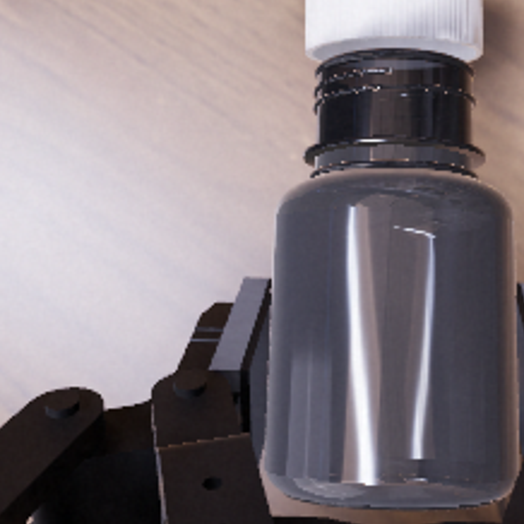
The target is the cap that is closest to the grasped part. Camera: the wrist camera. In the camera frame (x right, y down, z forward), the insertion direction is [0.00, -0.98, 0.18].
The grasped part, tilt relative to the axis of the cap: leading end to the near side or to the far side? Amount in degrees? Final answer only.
Far side, 6 degrees
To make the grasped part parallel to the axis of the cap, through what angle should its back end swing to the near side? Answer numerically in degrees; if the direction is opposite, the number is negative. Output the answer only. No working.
-6
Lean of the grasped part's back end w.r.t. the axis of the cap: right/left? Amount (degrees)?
Left, 1 degree
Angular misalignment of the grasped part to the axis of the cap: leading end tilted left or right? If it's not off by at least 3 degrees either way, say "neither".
neither
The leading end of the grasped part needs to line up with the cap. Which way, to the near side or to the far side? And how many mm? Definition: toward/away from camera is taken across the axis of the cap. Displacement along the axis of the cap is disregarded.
Can't tell exactly from this view: probably between 7 mm to the near side and 4 mm to the far side. I'd look again from closer, or from another side.
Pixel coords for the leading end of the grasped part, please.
[394, 70]
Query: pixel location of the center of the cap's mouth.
[393, 54]
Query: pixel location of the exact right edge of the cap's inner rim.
[476, 53]
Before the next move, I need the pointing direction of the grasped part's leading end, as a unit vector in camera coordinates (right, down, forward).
[0.02, -0.96, 0.29]
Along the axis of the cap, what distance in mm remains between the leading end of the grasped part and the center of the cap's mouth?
4 mm
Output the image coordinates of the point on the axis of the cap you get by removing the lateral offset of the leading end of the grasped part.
[393, 71]
